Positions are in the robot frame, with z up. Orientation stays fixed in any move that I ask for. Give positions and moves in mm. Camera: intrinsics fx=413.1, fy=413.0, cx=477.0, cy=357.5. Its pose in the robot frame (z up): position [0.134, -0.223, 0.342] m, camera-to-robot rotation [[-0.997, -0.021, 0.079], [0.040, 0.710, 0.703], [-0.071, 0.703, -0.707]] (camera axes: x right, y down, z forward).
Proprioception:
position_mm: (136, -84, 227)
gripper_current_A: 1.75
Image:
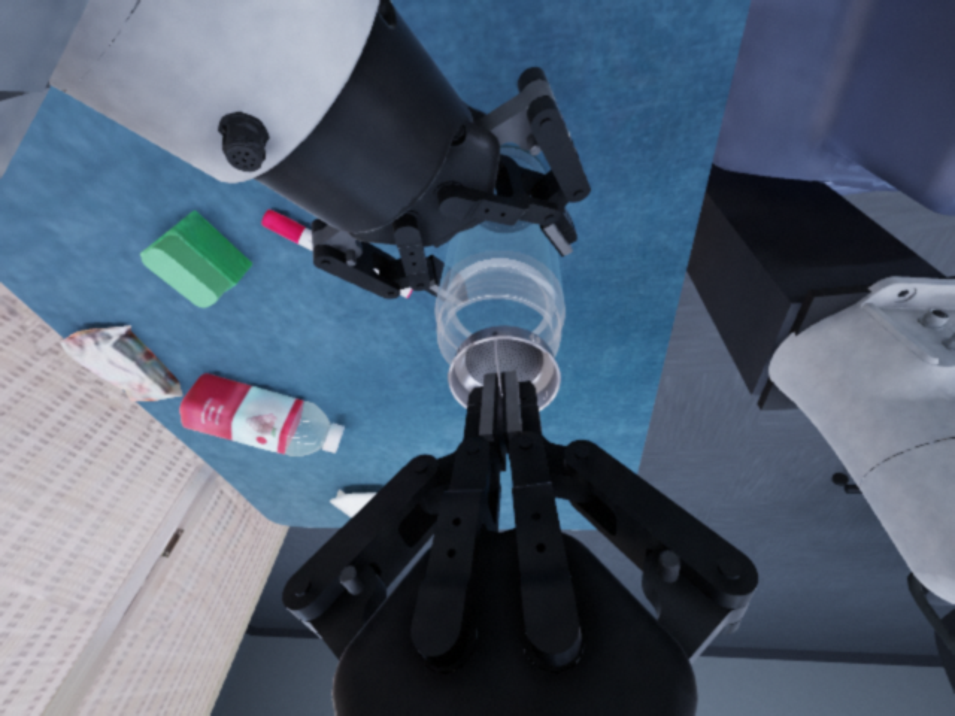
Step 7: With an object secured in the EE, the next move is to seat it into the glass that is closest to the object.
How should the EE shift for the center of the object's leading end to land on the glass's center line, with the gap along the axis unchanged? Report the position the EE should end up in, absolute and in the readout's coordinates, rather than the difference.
(139, -84, 227)
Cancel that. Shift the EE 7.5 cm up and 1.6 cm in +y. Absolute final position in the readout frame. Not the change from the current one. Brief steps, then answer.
Now at (136, -84, 227)
Move by (0, 16, 75)
x: 136 + 0 = 136
y: -84 + 16 = -68
z: 227 + 75 = 302
Answer: (136, -68, 302)
